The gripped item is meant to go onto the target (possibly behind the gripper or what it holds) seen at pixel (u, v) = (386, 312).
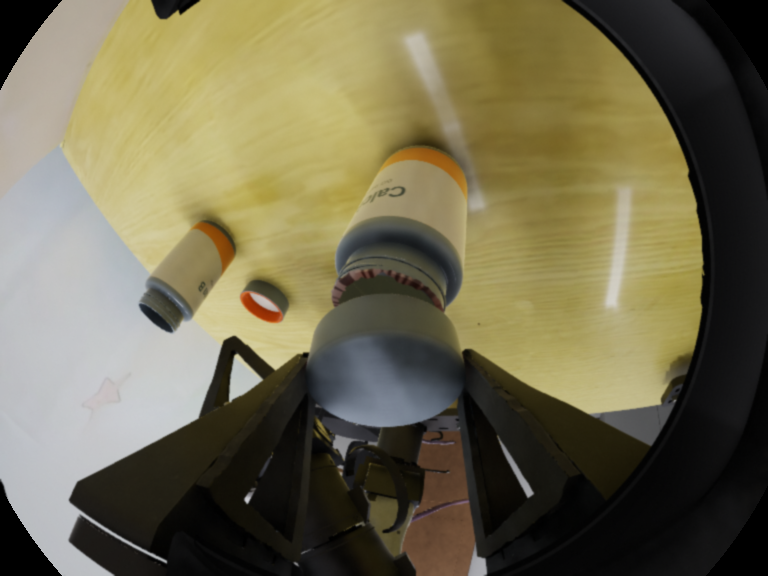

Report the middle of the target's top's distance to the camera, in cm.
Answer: 10.3 cm
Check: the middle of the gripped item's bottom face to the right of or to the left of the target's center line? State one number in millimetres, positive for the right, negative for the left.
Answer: 3.5
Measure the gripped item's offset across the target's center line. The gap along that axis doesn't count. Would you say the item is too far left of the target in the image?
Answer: No
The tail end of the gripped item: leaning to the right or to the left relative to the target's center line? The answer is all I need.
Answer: Right
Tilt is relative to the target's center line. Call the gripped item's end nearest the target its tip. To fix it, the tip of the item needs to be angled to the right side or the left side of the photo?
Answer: It needs to be angled to the right side.
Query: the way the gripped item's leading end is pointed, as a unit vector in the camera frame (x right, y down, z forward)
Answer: [0.00, -0.58, 0.82]
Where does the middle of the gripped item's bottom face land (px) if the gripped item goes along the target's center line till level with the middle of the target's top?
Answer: [392, 326]
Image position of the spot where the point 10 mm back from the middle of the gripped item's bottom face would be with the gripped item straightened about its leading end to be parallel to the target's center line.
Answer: [378, 377]
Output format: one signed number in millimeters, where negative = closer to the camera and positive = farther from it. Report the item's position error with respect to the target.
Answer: 7.1
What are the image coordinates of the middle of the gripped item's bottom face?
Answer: [385, 352]
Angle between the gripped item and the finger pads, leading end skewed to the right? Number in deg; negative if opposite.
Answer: 1
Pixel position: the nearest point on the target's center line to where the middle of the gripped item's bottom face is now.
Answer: [378, 339]
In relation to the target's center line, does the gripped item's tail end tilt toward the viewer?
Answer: Yes
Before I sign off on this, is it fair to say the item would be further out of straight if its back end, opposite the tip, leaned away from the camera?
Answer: No
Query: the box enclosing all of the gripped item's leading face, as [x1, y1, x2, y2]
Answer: [312, 293, 458, 393]
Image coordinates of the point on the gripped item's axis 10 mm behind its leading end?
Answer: [385, 375]
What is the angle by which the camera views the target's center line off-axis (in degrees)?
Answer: 54
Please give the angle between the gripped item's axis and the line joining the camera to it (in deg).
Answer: 47
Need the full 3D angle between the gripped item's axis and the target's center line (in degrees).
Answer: 19
